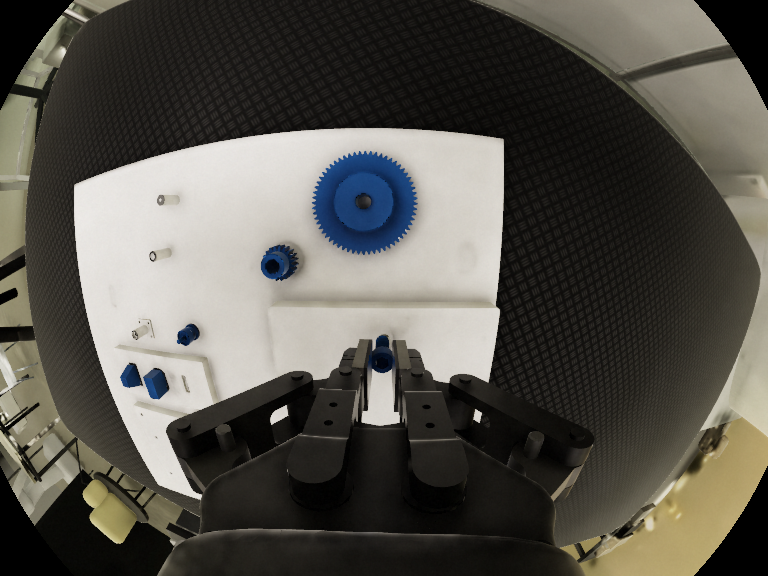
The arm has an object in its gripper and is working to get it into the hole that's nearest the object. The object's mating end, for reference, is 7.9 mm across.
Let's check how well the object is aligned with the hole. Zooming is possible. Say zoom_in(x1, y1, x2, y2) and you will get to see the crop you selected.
zoom_in(330, 290, 430, 390)
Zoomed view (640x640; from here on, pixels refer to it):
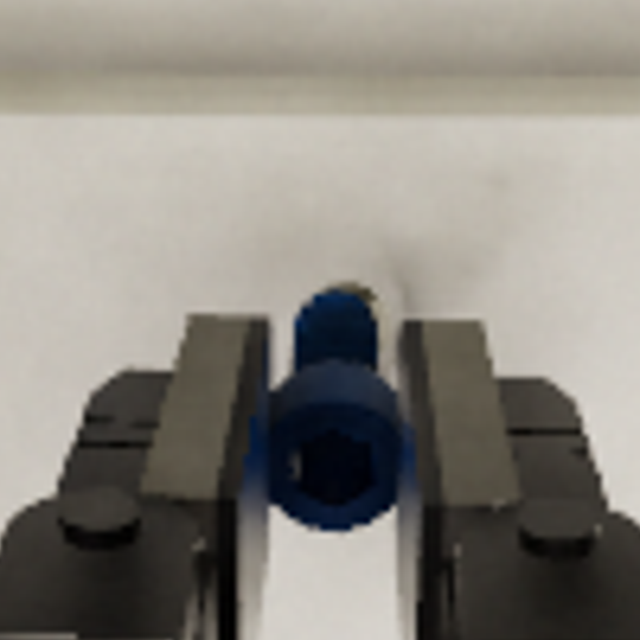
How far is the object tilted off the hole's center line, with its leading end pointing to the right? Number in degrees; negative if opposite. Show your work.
Leading end at (335, 326)
20 mm back along its center line: (334, 424)
If it were straight, that would be at (338, 423)
The difference has a component of 4.8 px to the left
At about 11.83 px/mm, that's 4.8 / 11.83 = 0.4 mm
Its tail end leans asin(0.4 / 20) = 1° that way, so its leading end points to the right
Final answer: +1
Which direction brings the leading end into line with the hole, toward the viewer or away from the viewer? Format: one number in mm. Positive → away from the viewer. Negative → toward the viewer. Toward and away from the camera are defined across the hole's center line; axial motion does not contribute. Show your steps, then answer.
Leading end at (335, 326), hole at (346, 326)
Gap along the axis ≈ 7.6 mm
Pushed straight in, it lands at (334, 294)
Its miss has a component of 32.8 px toward the viewer
Scale that way ≈ 9.22 px/mm
Offset = 32.8 / 9.22 = 3.6 mm
Final answer: +3.6
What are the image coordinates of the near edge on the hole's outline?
(344, 284)
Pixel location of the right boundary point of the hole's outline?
(391, 324)
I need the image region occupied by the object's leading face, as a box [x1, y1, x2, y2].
[293, 288, 377, 363]
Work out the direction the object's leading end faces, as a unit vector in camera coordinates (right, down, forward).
[0.00, -0.25, 0.97]
